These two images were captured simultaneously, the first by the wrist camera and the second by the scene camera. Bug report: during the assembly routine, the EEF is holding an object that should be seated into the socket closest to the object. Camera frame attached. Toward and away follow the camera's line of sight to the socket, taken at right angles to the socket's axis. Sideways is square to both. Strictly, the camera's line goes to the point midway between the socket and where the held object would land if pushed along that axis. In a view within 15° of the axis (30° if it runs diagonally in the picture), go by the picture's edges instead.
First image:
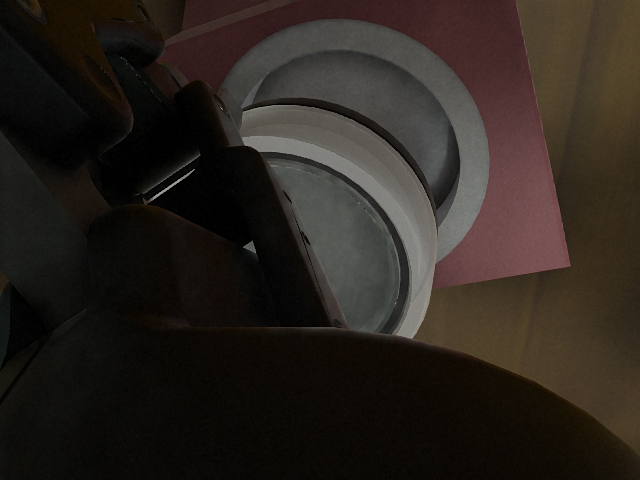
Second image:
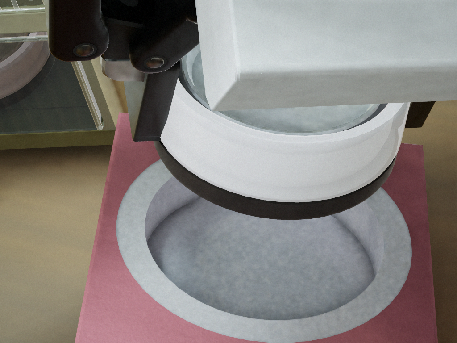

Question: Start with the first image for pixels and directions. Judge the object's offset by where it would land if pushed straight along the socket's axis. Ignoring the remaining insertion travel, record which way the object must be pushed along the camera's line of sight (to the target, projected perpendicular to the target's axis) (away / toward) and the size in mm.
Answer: Toward, 3.4 mm

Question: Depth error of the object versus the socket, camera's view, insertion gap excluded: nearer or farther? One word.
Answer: farther

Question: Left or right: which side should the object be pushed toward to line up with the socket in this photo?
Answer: right

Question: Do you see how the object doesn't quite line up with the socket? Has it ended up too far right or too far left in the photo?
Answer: It's ended up too far left.
